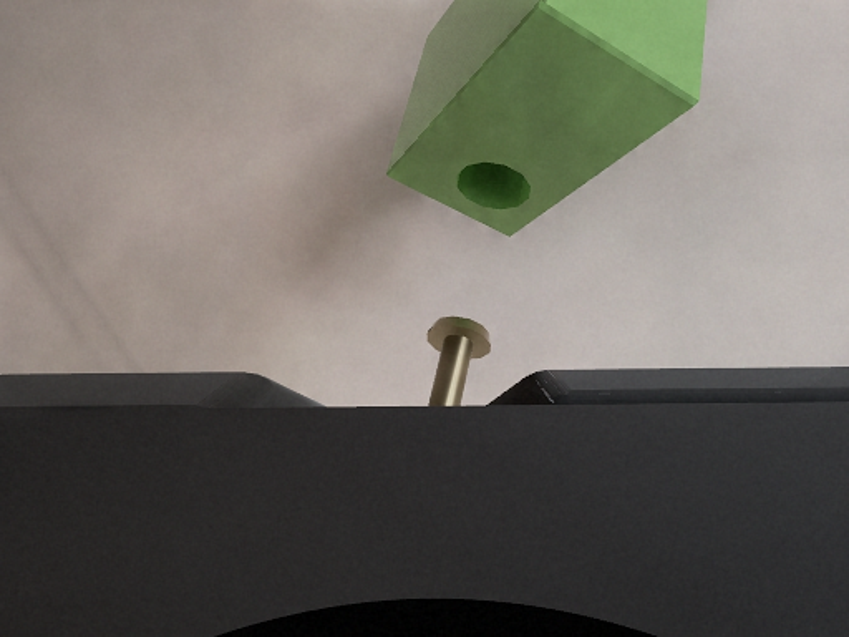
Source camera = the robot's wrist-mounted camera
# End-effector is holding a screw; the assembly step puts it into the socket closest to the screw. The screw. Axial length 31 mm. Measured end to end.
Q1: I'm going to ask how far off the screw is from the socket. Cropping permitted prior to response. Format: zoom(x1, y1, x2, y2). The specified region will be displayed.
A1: zoom(330, 80, 750, 500)
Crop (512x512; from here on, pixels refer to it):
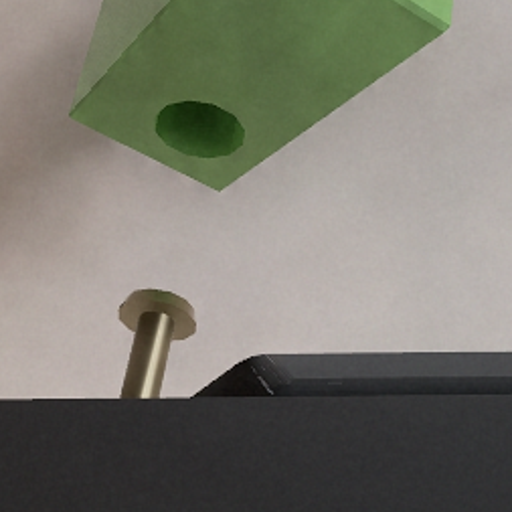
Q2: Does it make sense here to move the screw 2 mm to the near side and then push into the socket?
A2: Not yet. That move goes the wrong way. Tilt the screw's back end 4.6 degrees to the far side, pivoting on its leading end. Move the screw 2 mm to the far side. Then slide it straight in.
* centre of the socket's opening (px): (199, 130)
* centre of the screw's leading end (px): (161, 301)
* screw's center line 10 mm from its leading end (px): (145, 369)
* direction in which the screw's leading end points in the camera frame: [0.22, -0.84, 0.50]
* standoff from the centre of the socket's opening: 29 mm
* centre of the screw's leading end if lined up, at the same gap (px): (160, 306)
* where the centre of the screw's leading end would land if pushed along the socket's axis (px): (200, 123)
